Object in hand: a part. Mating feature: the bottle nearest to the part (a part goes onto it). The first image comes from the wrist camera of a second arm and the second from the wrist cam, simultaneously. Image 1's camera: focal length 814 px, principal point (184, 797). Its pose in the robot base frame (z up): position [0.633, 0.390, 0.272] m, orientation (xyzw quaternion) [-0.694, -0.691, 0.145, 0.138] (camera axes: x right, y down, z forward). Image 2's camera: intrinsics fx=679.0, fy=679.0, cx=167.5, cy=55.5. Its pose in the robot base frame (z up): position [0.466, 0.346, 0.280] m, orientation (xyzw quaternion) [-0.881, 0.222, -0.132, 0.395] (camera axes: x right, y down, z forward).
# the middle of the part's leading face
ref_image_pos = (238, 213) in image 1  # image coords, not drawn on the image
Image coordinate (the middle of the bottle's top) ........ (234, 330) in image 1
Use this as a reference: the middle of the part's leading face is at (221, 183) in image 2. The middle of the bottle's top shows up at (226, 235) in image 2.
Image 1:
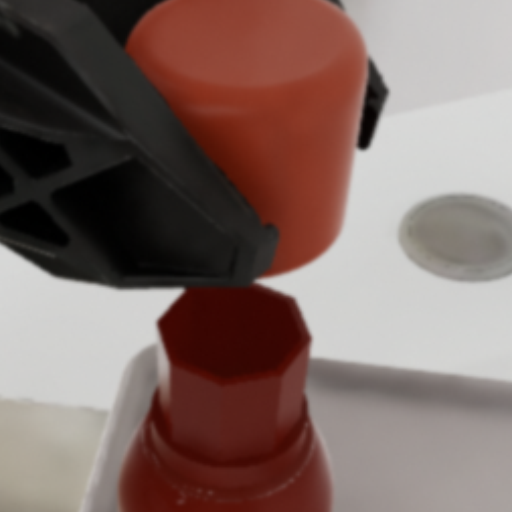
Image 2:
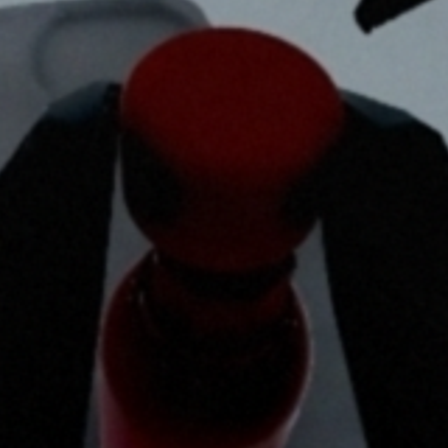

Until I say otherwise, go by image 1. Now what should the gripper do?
Move the part 3.1 mm nearer to the camera. Then guide it straight on.
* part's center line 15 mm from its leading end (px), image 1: (244, 87)
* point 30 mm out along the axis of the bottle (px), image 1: (245, 112)
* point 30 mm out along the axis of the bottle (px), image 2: (249, 112)
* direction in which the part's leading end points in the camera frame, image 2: [-0.04, 0.75, 0.66]
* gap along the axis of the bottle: 16.0 mm
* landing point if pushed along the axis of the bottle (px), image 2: (210, 243)
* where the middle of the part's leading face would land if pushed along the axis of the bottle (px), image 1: (233, 317)
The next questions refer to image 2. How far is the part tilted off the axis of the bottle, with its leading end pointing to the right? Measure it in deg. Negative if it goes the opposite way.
1
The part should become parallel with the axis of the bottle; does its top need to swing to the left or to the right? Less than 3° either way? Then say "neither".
neither
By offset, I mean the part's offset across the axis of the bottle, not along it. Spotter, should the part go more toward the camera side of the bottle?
No
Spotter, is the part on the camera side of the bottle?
Yes
